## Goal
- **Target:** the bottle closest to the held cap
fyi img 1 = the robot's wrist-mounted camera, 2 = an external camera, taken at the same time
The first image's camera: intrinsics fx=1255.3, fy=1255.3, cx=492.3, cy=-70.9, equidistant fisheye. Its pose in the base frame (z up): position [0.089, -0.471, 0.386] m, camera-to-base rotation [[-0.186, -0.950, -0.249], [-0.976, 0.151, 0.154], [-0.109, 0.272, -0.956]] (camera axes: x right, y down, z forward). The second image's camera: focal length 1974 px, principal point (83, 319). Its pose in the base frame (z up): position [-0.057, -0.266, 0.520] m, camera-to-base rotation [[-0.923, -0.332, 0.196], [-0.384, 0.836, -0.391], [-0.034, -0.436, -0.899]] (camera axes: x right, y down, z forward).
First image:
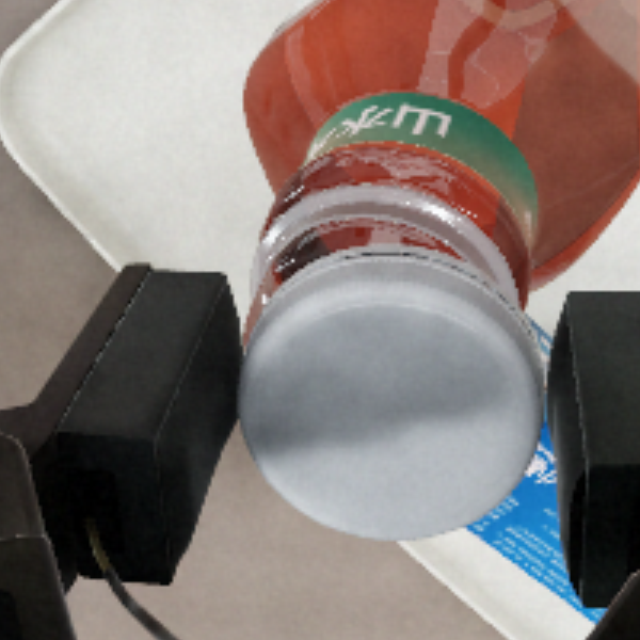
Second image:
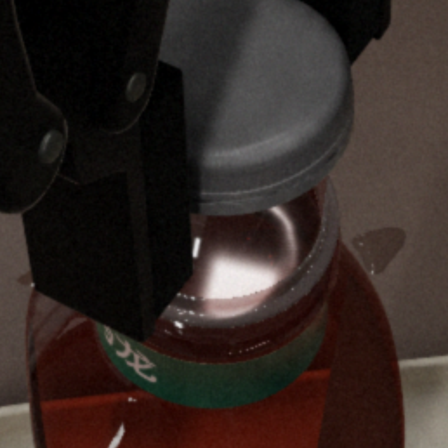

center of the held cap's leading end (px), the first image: (394, 380)
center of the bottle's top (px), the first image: (364, 360)
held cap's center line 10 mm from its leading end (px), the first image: (388, 415)
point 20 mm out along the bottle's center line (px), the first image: (333, 448)
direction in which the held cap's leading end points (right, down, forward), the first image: [0.00, -0.12, 0.99]
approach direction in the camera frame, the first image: [0.11, -0.27, 0.96]
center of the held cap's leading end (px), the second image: (227, 118)
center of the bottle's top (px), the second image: (217, 170)
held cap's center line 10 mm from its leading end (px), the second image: (223, 75)
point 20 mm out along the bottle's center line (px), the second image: (221, 104)
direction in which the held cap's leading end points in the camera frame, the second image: [0.11, 0.59, 0.80]
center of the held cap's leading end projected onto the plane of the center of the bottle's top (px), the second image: (225, 140)
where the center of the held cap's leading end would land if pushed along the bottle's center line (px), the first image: (402, 352)
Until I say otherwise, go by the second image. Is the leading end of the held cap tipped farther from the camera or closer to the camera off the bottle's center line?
closer
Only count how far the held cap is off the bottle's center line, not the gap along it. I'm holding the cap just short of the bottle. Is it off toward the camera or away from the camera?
It's off away from the camera.
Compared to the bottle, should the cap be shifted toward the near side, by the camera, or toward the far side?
Toward the near side, 6 mm.
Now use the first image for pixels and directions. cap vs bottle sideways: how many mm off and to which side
5 mm, right
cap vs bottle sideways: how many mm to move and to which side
5 mm, left
